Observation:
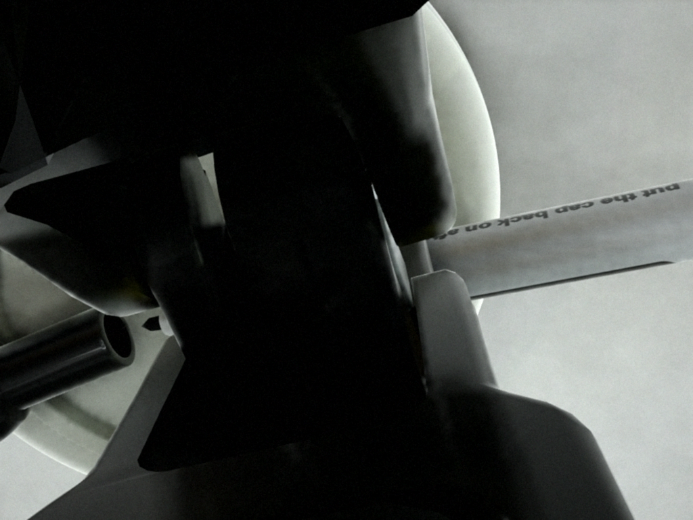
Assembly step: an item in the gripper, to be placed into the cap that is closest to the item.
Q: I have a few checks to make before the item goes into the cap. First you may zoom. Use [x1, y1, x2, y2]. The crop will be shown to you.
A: [80, 290, 210, 420]
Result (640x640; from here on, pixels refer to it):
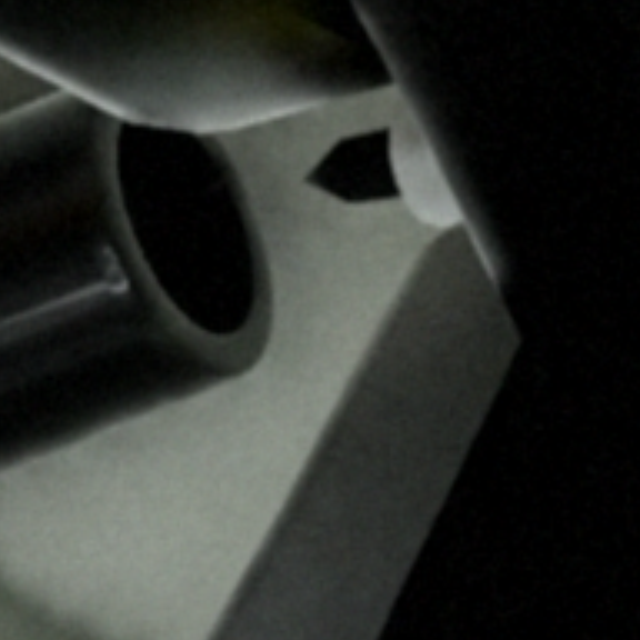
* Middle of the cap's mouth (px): (187, 219)
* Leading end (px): (301, 180)
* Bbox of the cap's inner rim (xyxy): [117, 105, 253, 334]
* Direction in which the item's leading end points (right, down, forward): [-0.95, 0.19, 0.24]
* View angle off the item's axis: 62°
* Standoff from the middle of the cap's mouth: 0.0046 m
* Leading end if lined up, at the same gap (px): (322, 164)
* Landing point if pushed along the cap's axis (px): (164, 236)
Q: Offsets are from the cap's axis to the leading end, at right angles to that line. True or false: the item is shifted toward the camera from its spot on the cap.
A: True
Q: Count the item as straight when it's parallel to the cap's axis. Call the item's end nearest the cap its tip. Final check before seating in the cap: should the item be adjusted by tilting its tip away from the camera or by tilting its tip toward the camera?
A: It should be adjusted by tilting its tip 6° toward the camera.
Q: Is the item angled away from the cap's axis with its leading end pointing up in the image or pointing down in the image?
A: Up
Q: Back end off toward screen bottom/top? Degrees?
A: Toward screen bottom, 10°
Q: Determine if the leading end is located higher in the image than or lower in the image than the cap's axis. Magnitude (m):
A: Lower, 0.0002 m
